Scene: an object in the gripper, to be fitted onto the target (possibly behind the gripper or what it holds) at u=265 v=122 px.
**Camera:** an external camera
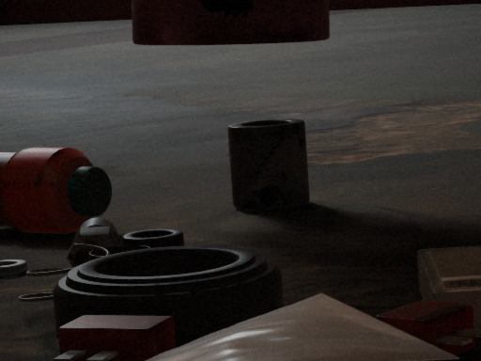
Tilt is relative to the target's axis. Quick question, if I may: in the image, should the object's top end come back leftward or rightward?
It should come back 2.7° leftward.

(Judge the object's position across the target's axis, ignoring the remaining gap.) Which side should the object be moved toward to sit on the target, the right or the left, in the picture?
right
